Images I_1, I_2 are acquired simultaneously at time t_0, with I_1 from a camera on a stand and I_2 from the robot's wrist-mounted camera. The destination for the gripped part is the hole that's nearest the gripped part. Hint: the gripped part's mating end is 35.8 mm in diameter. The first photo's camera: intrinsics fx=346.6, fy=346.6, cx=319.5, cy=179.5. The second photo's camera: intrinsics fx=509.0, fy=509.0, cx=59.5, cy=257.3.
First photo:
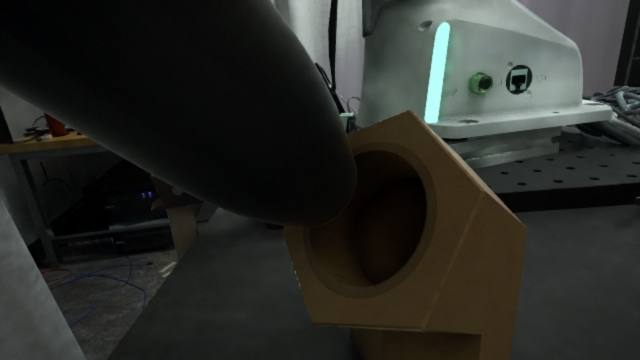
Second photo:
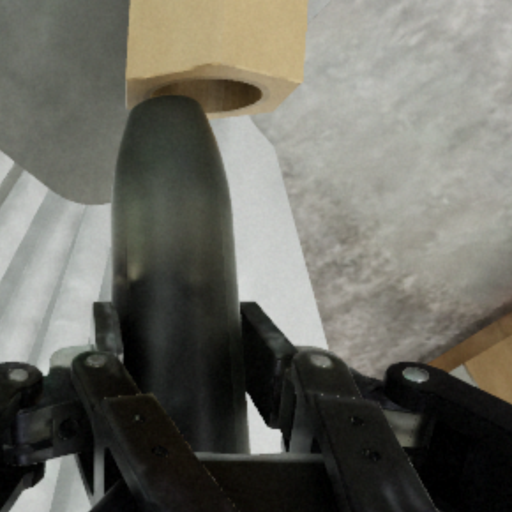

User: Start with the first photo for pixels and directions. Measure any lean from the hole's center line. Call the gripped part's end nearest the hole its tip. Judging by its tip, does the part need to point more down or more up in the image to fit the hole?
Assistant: up

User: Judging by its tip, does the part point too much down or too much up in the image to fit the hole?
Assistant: down

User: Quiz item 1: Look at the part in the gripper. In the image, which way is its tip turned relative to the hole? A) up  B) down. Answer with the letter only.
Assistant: B

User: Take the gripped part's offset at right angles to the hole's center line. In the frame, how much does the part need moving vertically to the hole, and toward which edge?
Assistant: 1.7 mm, toward the bottom edge

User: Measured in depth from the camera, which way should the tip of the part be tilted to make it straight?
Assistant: Toward the camera

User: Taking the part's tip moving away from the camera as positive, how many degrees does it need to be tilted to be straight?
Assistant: -5°

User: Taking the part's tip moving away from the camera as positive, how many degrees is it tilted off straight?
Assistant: 5°

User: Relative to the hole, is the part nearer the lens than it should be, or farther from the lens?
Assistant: Farther

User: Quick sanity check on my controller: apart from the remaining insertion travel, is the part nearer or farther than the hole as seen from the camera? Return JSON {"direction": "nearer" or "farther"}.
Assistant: {"direction": "farther"}
